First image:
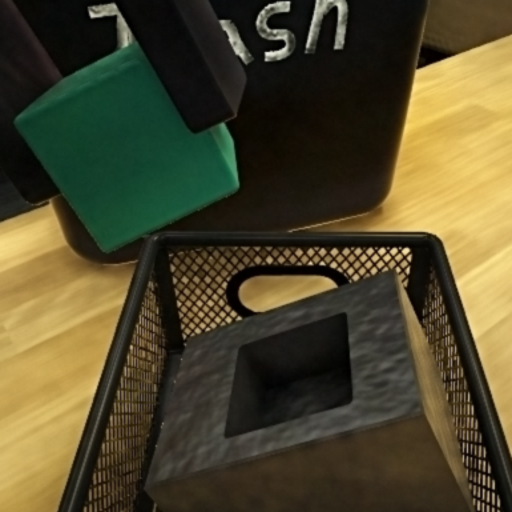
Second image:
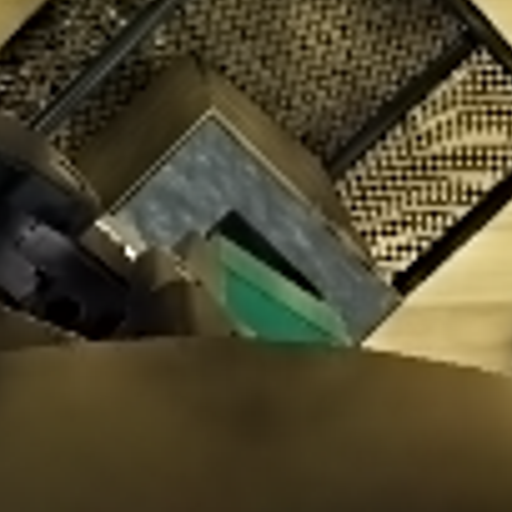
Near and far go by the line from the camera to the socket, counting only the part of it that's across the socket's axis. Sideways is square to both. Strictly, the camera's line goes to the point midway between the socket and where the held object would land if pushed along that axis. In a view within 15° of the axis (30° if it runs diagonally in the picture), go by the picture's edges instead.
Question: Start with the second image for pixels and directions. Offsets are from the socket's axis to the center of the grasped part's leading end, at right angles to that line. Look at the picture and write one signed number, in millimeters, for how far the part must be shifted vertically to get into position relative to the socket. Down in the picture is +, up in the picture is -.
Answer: +4 mm

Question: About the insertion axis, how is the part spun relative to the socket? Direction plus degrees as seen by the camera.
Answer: CCW 10.2°

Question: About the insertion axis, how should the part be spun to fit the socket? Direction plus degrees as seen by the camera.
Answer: CW 10.2°
